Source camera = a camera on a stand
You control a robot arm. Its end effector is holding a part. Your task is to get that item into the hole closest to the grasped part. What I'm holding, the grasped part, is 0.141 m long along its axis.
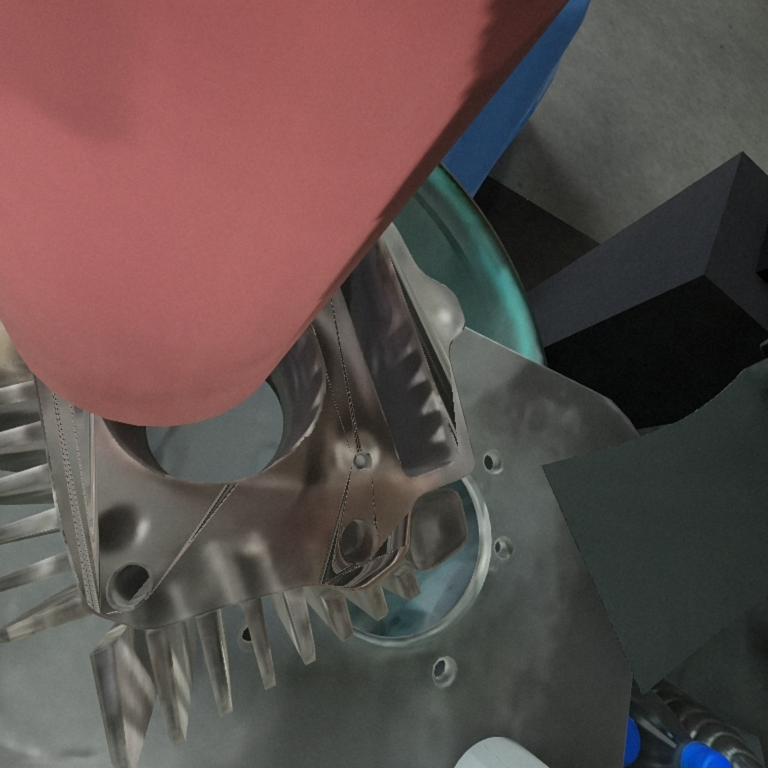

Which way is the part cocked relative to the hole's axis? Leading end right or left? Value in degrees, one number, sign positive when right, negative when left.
-9.8

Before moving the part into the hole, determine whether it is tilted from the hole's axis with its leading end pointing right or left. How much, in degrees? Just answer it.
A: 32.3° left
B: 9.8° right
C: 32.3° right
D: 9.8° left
D

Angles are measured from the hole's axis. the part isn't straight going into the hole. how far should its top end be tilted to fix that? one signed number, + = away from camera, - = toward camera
-4.9°

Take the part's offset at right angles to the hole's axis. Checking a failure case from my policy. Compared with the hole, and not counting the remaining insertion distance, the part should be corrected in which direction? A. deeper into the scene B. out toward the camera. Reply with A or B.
B

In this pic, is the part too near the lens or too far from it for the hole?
Too far
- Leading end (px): (162, 307)
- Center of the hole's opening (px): (220, 375)
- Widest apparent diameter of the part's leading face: 281 px
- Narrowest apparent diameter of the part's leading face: 219 px
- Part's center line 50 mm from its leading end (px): (200, 66)
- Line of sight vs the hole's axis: 14.5°
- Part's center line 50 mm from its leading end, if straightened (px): (102, 84)
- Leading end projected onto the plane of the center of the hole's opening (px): (170, 337)
